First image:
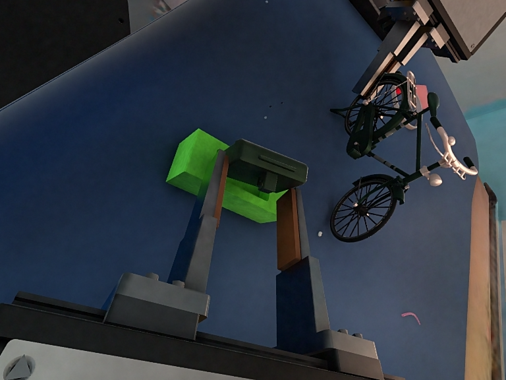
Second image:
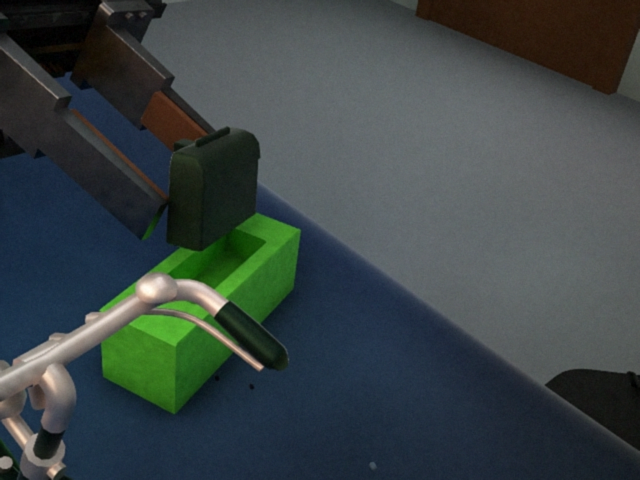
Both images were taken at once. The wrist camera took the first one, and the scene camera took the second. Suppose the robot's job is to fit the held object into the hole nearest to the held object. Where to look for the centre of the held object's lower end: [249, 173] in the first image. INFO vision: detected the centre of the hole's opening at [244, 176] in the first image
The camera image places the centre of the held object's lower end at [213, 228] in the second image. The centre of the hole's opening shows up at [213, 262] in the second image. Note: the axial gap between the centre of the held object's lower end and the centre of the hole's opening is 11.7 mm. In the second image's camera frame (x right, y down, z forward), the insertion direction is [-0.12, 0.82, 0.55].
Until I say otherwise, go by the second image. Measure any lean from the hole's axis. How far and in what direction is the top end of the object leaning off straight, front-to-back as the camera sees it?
10.2° away from the camera
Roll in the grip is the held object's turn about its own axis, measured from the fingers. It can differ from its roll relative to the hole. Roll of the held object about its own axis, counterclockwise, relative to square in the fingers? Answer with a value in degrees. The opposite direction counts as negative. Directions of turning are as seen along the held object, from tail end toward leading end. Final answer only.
7.1
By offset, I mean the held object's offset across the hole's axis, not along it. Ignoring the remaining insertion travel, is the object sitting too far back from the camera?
Yes.
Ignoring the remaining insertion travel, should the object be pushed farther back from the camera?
No.
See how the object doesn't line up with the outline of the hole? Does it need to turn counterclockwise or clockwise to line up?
clockwise
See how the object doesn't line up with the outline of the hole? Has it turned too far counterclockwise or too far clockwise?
counterclockwise
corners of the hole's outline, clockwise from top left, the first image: [217, 148], [272, 178], [268, 201], [210, 173]
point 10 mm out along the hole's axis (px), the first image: [253, 172]
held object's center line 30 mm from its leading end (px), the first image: [275, 160]
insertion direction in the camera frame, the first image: [-0.60, 0.19, 0.77]
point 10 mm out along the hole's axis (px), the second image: [214, 239]
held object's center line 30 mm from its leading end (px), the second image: [219, 146]
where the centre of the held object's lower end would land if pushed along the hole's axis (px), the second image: [212, 255]
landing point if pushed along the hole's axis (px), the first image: [239, 178]
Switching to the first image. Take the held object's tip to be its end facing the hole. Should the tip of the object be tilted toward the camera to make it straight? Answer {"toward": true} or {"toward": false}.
{"toward": true}
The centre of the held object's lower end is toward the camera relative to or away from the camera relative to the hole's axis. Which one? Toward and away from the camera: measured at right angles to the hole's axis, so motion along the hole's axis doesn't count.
toward
